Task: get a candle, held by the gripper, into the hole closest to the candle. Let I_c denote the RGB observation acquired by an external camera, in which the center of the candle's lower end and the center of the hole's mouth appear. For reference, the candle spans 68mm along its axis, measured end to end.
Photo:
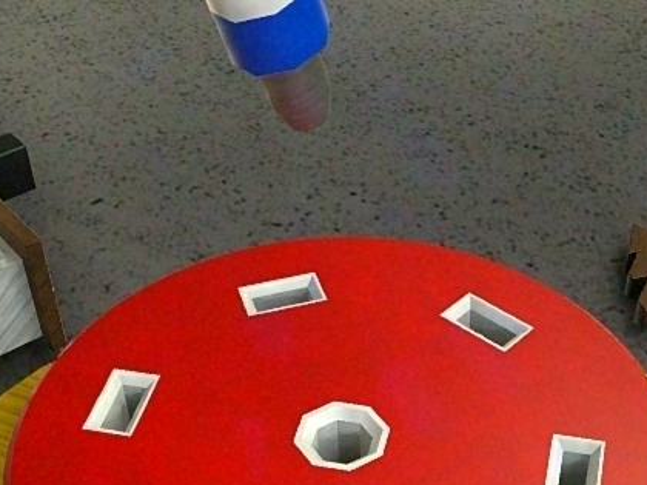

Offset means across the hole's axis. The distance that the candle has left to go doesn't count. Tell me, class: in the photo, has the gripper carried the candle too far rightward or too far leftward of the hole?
It has carried it too far leftward.
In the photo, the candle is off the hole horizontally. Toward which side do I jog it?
The right side
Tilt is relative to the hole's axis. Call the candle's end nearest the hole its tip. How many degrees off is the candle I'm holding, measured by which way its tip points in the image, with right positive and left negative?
15°
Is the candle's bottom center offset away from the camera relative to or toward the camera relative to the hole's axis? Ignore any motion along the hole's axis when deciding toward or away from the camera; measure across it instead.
Away
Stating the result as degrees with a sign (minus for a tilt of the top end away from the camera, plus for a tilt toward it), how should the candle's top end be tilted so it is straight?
-5°
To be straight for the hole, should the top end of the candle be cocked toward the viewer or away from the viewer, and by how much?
Away from the viewer, 5°
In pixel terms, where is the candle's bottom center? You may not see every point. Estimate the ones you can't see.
(310, 118)
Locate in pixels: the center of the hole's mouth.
(341, 435)
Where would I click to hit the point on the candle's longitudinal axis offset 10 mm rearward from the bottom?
(285, 53)
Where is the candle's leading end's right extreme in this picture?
(334, 112)
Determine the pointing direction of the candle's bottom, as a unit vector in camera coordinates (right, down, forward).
[0.27, 0.59, 0.76]
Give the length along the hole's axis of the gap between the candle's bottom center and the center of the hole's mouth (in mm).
50.9
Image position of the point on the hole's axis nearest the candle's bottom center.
(332, 152)
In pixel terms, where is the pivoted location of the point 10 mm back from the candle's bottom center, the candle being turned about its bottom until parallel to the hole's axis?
(306, 46)
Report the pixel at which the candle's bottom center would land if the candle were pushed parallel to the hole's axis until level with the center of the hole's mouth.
(323, 400)
